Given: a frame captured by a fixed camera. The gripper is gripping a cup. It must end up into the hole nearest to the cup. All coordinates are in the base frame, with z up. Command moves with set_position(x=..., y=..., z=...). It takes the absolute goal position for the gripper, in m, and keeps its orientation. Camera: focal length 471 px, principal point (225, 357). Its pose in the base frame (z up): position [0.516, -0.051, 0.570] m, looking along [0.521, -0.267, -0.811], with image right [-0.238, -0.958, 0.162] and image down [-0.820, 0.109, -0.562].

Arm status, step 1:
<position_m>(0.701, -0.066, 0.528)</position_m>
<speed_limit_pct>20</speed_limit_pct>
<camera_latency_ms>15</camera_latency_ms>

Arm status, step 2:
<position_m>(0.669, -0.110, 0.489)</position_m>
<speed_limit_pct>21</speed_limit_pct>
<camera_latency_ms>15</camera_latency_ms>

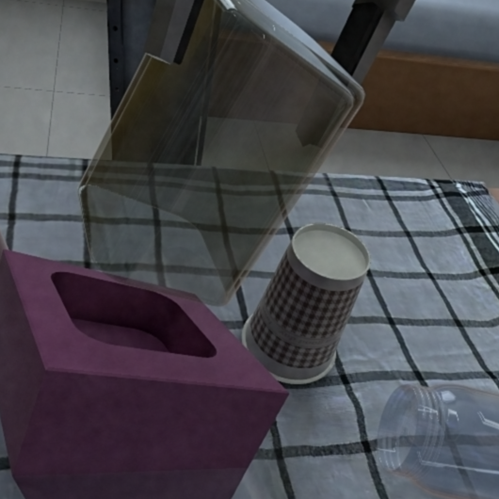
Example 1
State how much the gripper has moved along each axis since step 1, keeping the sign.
(-0.032, -0.044, -0.039)
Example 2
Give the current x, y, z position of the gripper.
(0.669, -0.110, 0.489)
